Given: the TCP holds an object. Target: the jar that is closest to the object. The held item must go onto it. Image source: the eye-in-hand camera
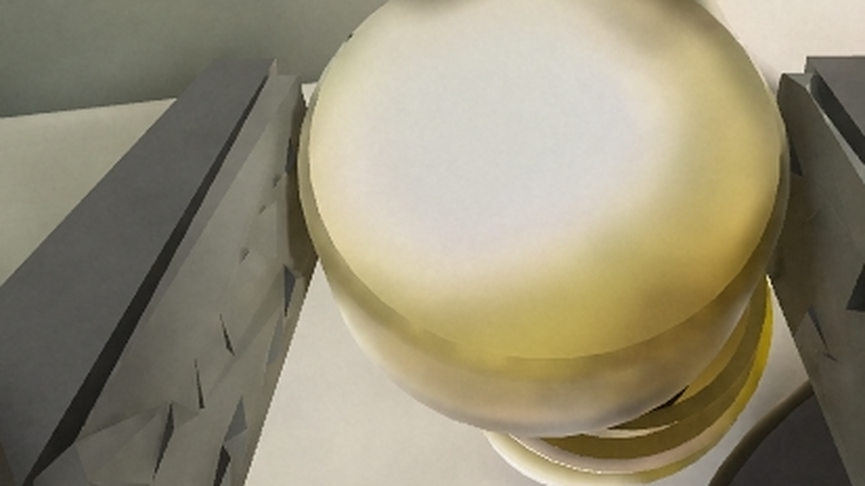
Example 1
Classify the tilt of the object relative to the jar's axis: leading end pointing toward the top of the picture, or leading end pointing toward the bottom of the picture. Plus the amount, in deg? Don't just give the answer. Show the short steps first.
Leading end at (538, 228)
10 mm back along its center line: (541, 164)
If it were straight, that would be at (540, 188)
The difference has a component of 24.4 px toward the top of the picture
At about 14.36 px/mm, that's 24.4 / 14.36 = 1.7 mm
Its tail end leans asin(1.7 / 10) = 10° that way, so its leading end points toward the bottom of the picture
=> down, 10 degrees
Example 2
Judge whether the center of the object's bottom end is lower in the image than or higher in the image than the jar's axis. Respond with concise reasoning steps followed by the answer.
Leading end at (538, 228), jar at (620, 280)
Gap along the axis ≈ 15.3 mm
Pushed straight on, it lands at (535, 273)
Its miss has a component of 7.7 px toward the top of the picture
Scale that way ≈ 10.87 px/mm
Offset = 7.7 / 10.87 = 0.7 mm
=> higher
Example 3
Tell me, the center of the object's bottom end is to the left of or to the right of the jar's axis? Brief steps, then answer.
Leading end at (538, 228), jar at (620, 280)
Gap along the axis ≈ 15.3 mm
Pushed straight on, it lands at (535, 273)
Its miss has a component of 84.8 px left
Scale that way ≈ 11.06 px/mm
Offset = 84.8 / 11.06 = 7.7 mm
=> left
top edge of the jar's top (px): (614, 142)
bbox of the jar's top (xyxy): [477, 145, 767, 429]
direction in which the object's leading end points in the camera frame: [0.02, 0.49, 0.87]
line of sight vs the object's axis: 25 degrees
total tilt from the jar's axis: 10 degrees
